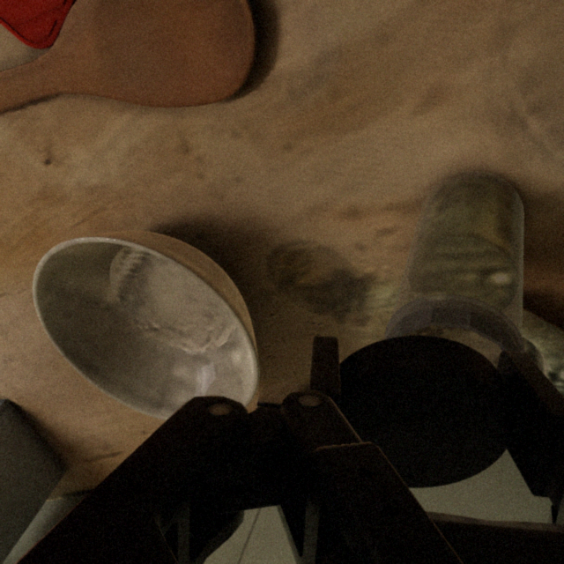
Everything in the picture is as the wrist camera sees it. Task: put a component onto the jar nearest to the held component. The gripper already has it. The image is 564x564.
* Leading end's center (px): x=412, y=399
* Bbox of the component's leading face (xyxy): [324, 334, 503, 453]
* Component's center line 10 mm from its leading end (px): x=415, y=427
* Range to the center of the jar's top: 20.0 cm
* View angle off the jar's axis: 46.2°
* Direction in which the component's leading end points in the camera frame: [0.09, -0.60, 0.79]
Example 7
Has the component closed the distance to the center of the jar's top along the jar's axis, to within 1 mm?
No
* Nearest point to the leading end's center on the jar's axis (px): x=439, y=438
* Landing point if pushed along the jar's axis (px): x=423, y=335
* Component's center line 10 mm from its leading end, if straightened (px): x=407, y=427
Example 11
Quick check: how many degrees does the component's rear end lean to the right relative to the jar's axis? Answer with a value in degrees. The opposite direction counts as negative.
12.9
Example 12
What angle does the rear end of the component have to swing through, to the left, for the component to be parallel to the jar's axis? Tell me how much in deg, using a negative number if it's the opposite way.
12.9
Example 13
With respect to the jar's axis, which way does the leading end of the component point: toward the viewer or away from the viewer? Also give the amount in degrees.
1.3° away
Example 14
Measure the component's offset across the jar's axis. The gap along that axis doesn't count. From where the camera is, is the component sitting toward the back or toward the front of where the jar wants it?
front
